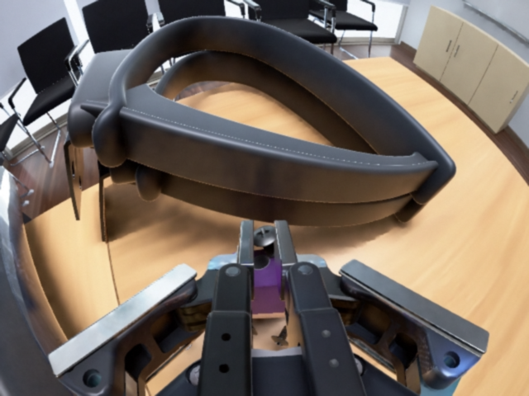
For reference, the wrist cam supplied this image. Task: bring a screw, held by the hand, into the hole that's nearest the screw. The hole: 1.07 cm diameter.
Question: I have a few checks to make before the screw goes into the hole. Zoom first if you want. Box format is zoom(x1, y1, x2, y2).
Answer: zoom(230, 200, 330, 300)
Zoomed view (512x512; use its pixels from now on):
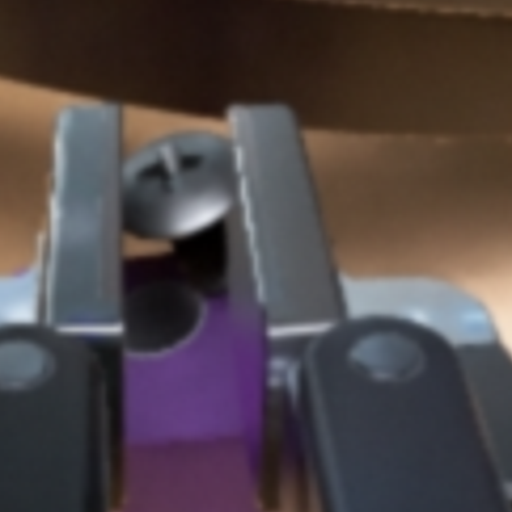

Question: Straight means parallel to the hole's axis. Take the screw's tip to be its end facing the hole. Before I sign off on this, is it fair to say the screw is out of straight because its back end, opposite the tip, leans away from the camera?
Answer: No

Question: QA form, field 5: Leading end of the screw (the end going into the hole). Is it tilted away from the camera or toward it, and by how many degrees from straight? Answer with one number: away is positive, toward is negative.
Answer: 5°

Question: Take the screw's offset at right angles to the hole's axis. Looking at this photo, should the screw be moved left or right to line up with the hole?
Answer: It should be moved left.

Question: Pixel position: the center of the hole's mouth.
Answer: x=155, y=317

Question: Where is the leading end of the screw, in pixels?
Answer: x=217, y=280

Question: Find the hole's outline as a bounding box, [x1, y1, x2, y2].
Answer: [109, 283, 202, 354]

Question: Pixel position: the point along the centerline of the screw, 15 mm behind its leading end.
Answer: x=179, y=190

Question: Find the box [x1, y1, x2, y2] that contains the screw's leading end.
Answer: [190, 259, 244, 302]

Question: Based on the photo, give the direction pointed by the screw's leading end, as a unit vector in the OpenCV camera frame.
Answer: [0.28, 0.78, 0.57]

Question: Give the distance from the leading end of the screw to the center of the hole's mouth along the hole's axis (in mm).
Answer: 2.1 mm

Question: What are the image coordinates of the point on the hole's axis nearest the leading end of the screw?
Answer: x=149, y=305

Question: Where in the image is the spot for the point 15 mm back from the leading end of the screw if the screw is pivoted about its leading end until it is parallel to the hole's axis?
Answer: x=179, y=181

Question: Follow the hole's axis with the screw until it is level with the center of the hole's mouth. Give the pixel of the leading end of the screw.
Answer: x=222, y=293
